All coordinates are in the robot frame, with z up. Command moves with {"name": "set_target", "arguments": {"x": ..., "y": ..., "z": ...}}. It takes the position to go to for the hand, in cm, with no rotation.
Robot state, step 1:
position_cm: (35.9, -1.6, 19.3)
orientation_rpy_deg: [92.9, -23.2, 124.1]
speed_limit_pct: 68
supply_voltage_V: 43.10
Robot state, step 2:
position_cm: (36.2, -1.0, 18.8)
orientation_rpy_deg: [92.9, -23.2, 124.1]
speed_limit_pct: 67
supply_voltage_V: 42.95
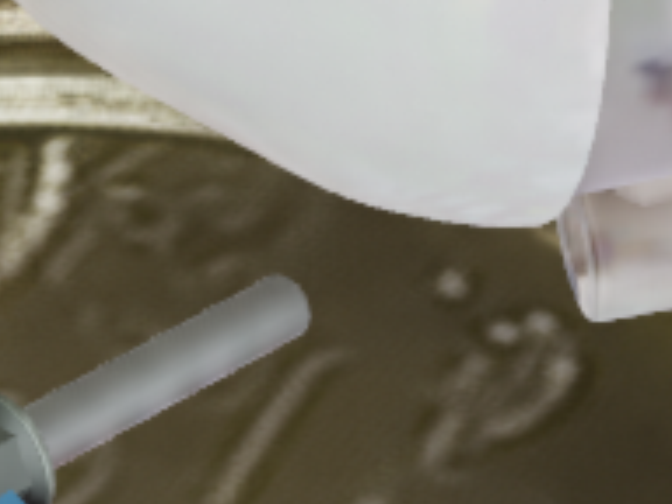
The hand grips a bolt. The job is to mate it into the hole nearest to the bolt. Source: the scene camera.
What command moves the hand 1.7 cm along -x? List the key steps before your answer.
Now at (36.2, -1.0, 18.8)
Move by (-1.7, 0.0, 0.0)
x: 36.2 - 1.7 = 34.5
y: -1.0 + 0.0 = -1.0
z: 18.8 + 0.0 = 18.8
Answer: {"name": "set_target", "arguments": {"x": 34.5, "y": -1.0, "z": 18.8}}
